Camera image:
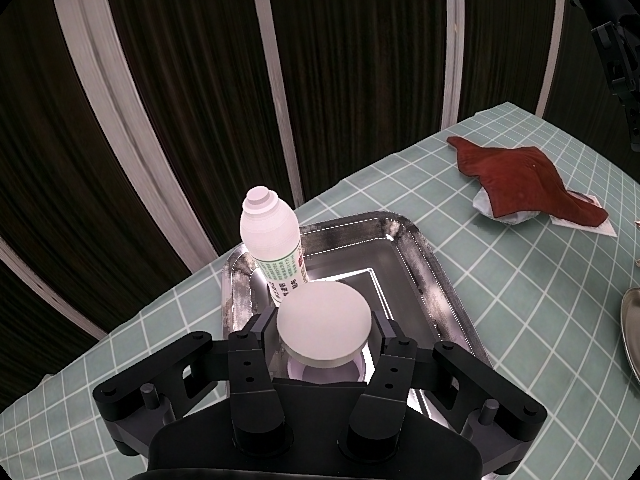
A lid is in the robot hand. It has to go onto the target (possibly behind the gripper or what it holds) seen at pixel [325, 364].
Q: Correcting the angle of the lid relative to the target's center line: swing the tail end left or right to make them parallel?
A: left

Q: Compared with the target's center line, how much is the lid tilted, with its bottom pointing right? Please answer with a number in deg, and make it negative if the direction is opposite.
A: -8

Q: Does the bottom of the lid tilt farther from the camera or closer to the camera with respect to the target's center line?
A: closer

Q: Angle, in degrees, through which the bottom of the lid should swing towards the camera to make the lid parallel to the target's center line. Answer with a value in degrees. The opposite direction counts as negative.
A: -6

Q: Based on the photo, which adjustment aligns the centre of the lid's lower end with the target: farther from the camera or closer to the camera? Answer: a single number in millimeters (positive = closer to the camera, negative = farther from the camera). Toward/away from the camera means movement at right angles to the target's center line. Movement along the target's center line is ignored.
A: 20
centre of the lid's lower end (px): (324, 326)
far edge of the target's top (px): (316, 330)
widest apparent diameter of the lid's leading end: 90 px
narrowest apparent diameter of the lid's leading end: 77 px
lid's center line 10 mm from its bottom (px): (324, 317)
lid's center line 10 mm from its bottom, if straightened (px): (322, 319)
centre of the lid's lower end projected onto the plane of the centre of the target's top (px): (325, 332)
